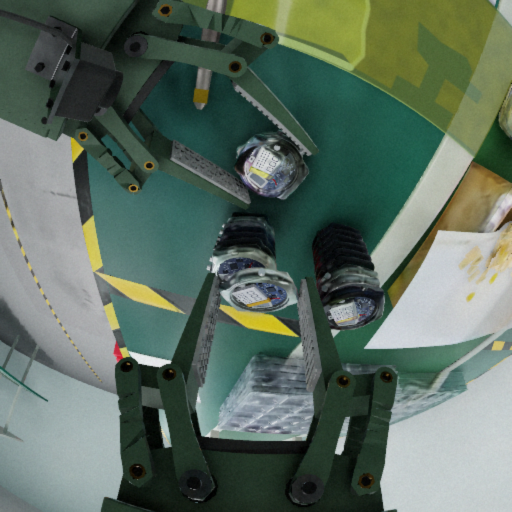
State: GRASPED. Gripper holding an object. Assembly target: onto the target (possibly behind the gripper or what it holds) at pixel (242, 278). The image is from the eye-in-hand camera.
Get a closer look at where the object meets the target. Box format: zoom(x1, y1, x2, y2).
zoom(140, 200, 340, 400)
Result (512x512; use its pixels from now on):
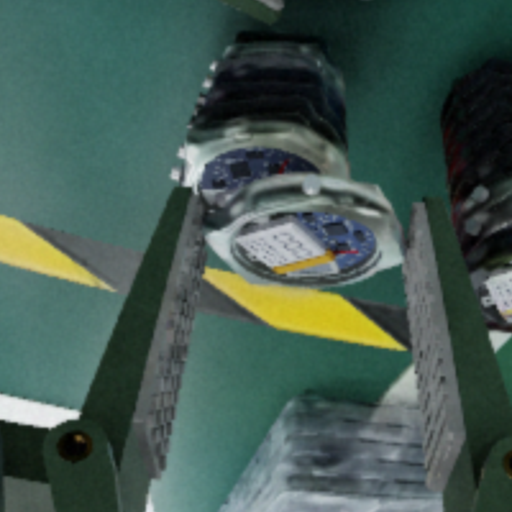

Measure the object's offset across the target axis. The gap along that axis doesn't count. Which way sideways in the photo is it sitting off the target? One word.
right

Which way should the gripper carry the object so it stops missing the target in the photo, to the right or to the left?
It should carry it to the left.

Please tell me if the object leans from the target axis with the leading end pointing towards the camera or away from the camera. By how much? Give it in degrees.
9 degrees towards

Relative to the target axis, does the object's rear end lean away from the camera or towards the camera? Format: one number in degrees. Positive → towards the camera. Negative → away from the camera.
-9

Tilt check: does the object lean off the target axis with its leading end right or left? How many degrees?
2 degrees left

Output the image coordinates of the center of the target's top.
(262, 201)

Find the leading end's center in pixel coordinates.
(307, 219)

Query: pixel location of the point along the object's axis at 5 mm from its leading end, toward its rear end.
(306, 236)

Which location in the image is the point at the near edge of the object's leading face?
(314, 170)

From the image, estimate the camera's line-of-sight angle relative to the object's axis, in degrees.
58

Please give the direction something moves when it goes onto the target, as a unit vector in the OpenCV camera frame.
[0.05, -0.67, 0.74]

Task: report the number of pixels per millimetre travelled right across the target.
3.8

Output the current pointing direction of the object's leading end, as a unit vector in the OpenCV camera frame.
[0.04, -0.78, 0.62]

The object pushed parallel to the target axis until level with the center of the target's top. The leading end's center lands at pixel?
(308, 203)

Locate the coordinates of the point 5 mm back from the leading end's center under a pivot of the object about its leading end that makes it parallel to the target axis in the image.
(306, 234)
